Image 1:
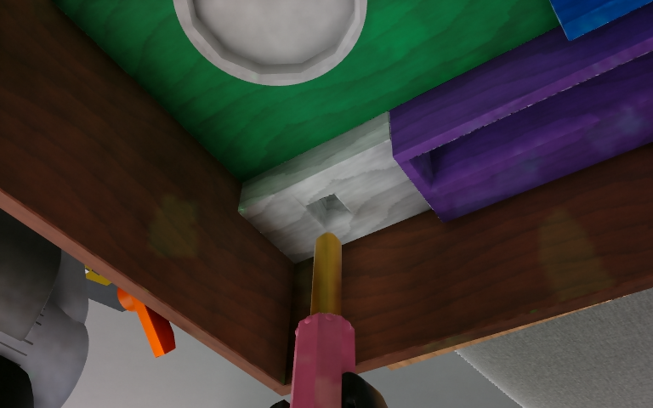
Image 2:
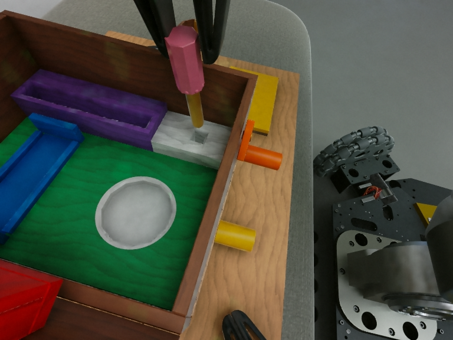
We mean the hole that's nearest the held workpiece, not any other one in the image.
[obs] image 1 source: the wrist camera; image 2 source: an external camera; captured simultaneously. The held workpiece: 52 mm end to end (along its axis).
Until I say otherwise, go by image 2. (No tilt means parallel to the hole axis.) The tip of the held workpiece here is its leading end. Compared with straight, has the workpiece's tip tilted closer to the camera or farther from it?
Farther from the camera.
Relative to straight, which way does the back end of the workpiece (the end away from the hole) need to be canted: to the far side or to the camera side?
Far side
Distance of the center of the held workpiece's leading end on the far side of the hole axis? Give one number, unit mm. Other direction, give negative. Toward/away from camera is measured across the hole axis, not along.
-0.3
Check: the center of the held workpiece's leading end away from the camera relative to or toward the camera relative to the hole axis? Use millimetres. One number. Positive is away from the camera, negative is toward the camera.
-0.3
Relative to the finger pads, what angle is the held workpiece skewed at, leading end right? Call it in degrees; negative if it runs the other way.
-2.3
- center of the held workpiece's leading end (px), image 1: (328, 236)
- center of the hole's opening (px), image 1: (329, 210)
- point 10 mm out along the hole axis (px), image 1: (328, 241)
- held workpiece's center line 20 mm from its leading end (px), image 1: (326, 297)
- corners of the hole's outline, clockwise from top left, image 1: (306, 207), (334, 194), (352, 214), (324, 226)
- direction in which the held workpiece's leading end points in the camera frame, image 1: [0.02, -0.60, 0.80]
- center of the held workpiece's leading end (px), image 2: (198, 125)
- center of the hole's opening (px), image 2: (198, 136)
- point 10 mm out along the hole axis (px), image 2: (199, 124)
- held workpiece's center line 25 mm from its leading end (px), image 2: (192, 92)
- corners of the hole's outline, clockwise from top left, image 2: (194, 129), (207, 132), (203, 143), (189, 139)
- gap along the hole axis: 8.9 mm
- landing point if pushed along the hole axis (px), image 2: (198, 136)
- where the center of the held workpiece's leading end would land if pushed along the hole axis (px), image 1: (329, 209)
